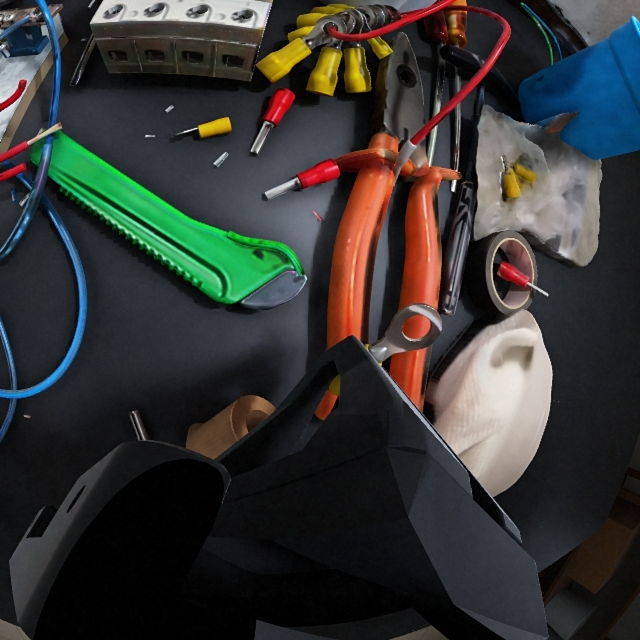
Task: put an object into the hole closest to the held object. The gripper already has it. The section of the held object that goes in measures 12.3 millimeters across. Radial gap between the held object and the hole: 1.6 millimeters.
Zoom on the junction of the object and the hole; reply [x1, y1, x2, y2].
[240, 270, 470, 500]
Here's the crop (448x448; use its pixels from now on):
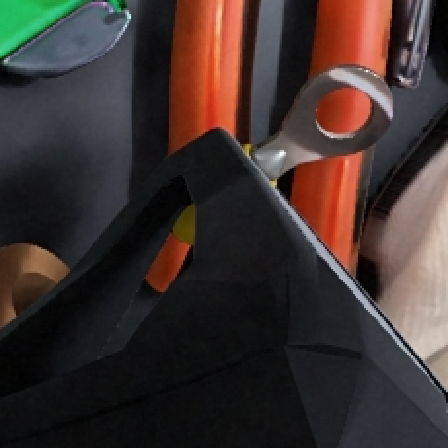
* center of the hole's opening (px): (43, 307)
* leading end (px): (178, 217)
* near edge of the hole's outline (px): (19, 321)
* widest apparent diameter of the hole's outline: 78 px
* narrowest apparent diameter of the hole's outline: 53 px
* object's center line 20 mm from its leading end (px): (266, 162)
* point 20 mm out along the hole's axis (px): (111, 265)
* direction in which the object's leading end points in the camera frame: [-0.75, 0.55, 0.37]
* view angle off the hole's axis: 46.5°
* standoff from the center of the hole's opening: 31.7 mm
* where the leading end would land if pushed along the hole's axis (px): (68, 286)
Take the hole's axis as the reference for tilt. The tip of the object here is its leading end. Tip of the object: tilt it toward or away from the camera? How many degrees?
Away, 3.1°
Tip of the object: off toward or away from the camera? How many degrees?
Toward, 3.1°
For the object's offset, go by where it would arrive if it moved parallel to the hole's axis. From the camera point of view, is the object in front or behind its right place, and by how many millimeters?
Behind, 9.9 mm
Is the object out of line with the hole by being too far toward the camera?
No
